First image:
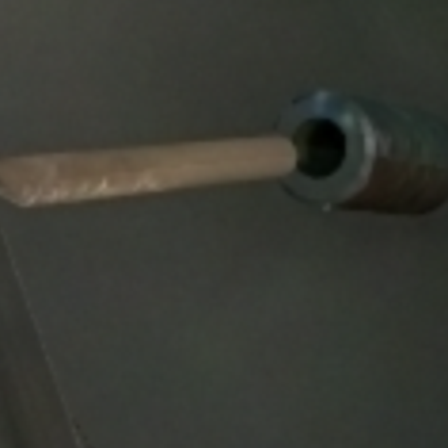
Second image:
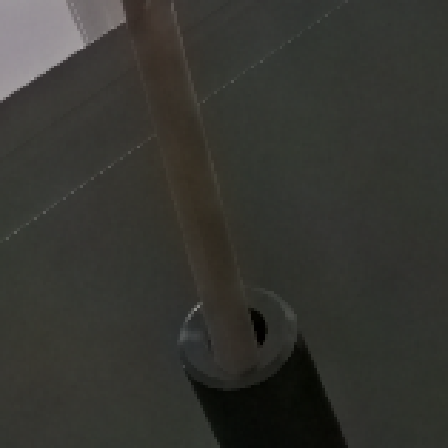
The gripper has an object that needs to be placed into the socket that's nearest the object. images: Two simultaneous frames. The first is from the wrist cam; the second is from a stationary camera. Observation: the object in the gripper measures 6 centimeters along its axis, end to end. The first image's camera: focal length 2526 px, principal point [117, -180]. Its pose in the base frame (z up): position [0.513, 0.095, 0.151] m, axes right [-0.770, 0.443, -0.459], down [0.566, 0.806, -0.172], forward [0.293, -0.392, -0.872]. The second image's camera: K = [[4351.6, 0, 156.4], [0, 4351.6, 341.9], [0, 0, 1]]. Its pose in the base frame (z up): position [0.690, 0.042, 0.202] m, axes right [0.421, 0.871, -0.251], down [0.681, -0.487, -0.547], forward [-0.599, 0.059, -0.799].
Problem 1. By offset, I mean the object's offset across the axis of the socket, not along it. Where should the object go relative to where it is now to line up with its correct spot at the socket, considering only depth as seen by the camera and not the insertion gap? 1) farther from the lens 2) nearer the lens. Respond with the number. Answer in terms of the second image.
1
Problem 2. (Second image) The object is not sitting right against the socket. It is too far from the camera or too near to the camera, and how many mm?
Too near to the camera, by 2.1 mm.
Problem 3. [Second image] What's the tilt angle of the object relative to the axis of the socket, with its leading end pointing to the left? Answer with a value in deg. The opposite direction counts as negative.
5
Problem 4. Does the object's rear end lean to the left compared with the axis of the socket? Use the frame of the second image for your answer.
no
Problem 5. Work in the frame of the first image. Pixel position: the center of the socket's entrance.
[318, 147]
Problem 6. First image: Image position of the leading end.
[279, 156]
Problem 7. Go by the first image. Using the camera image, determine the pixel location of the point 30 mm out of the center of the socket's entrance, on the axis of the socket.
[62, 108]
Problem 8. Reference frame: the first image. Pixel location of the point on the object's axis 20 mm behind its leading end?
[119, 172]
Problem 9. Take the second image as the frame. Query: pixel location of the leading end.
[237, 357]
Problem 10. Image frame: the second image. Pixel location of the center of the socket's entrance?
[235, 333]
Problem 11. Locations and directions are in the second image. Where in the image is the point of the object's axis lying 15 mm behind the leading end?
[194, 187]
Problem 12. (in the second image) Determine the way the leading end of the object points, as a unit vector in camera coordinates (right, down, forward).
[0.16, 0.56, 0.81]
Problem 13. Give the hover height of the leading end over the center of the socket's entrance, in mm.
0.8
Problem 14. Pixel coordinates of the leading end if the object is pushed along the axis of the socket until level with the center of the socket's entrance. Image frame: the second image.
[241, 365]
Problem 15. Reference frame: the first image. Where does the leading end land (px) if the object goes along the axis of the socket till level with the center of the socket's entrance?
[285, 156]
